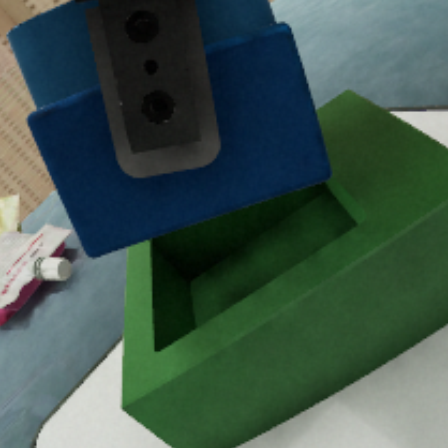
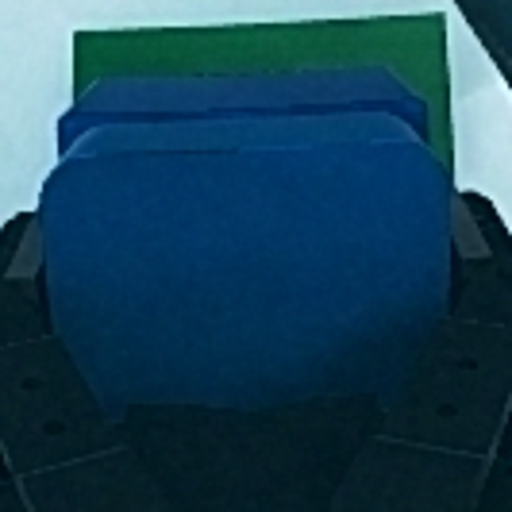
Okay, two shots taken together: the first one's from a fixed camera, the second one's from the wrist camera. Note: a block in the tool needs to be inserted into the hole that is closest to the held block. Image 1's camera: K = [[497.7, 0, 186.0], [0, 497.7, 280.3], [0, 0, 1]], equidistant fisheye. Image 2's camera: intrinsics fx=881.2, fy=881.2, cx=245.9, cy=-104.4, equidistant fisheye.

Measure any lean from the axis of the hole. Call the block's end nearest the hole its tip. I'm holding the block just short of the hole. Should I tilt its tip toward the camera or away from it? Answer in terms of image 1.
Away from the camera.
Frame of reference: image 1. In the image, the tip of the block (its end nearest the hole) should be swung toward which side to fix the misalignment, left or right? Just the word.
right
